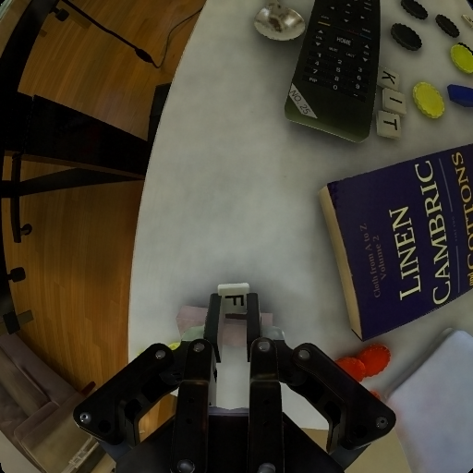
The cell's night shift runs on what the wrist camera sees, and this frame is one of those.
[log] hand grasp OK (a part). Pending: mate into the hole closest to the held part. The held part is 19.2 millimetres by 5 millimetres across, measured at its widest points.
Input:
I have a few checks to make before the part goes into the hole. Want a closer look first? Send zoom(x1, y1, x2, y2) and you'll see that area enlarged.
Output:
zoom(190, 250, 290, 350)
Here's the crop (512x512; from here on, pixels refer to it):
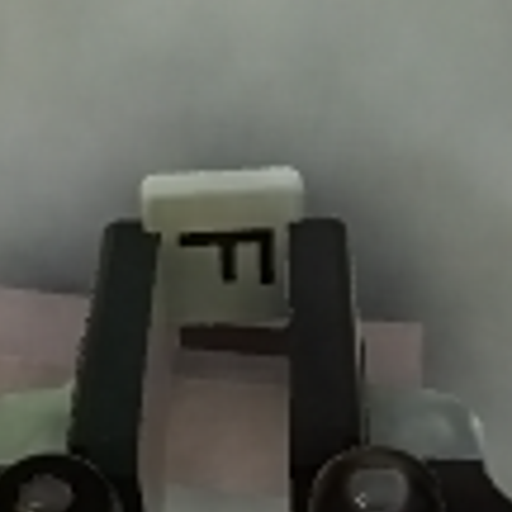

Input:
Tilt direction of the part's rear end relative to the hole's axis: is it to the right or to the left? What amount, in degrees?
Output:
right, 1°

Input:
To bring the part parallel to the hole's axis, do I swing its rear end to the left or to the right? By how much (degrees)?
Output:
left, 1°

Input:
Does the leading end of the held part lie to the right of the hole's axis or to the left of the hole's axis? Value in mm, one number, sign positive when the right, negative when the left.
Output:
-2.4

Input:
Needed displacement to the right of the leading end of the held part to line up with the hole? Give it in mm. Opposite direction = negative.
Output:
2.4

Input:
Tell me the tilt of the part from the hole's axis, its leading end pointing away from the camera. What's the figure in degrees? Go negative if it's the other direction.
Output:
-8

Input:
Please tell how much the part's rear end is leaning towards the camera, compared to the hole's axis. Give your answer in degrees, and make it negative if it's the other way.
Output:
-8

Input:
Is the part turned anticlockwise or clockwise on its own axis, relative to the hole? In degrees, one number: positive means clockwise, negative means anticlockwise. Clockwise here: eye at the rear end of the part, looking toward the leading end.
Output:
-14

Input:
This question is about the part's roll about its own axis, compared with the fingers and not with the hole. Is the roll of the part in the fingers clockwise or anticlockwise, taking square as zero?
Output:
anticlockwise

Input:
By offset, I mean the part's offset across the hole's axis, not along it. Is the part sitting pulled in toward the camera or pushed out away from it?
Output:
Pulled in toward the camera, 5.9 mm.

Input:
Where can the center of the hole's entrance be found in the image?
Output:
(246, 339)

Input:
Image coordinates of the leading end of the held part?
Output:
(226, 316)

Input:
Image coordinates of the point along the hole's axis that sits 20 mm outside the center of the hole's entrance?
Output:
(242, 220)

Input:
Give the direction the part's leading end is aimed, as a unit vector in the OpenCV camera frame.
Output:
[0.03, 0.97, 0.23]

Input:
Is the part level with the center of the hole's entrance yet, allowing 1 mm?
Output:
no

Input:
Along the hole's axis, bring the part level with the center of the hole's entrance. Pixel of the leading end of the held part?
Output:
(229, 370)

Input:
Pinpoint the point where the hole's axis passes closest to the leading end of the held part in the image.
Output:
(244, 286)
